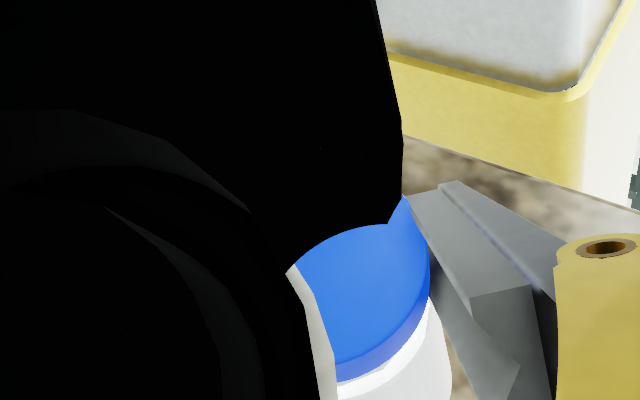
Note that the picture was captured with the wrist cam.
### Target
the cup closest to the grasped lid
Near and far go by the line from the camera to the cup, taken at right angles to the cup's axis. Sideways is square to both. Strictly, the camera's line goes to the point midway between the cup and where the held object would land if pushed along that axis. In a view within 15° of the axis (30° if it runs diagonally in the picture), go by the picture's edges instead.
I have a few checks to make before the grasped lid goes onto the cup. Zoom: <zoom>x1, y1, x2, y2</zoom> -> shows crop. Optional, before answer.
<zoom>120, 30, 490, 400</zoom>
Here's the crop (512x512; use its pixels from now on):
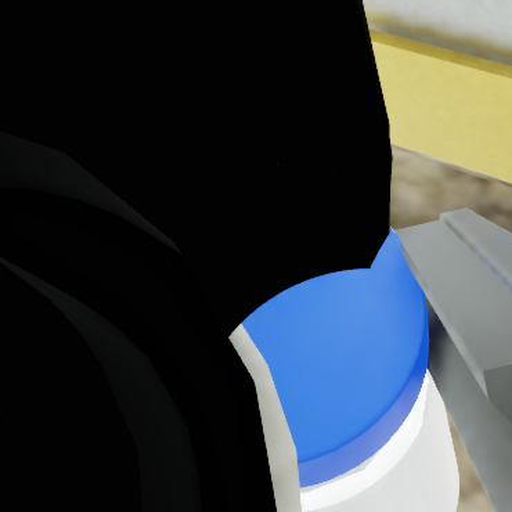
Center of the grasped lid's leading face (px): (278, 343)
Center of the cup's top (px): (299, 380)
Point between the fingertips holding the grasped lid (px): (274, 318)
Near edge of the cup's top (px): (361, 481)
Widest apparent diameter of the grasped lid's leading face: 299 px
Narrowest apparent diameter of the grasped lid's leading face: 268 px
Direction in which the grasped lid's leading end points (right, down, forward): [0.16, 0.52, 0.84]
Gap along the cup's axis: 10.4 mm
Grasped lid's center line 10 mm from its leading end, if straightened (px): (260, 313)
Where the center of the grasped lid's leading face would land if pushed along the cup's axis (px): (295, 371)

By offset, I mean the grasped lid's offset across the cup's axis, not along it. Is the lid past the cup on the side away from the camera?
Yes

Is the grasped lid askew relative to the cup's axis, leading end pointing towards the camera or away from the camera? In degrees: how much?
Away, 4 degrees
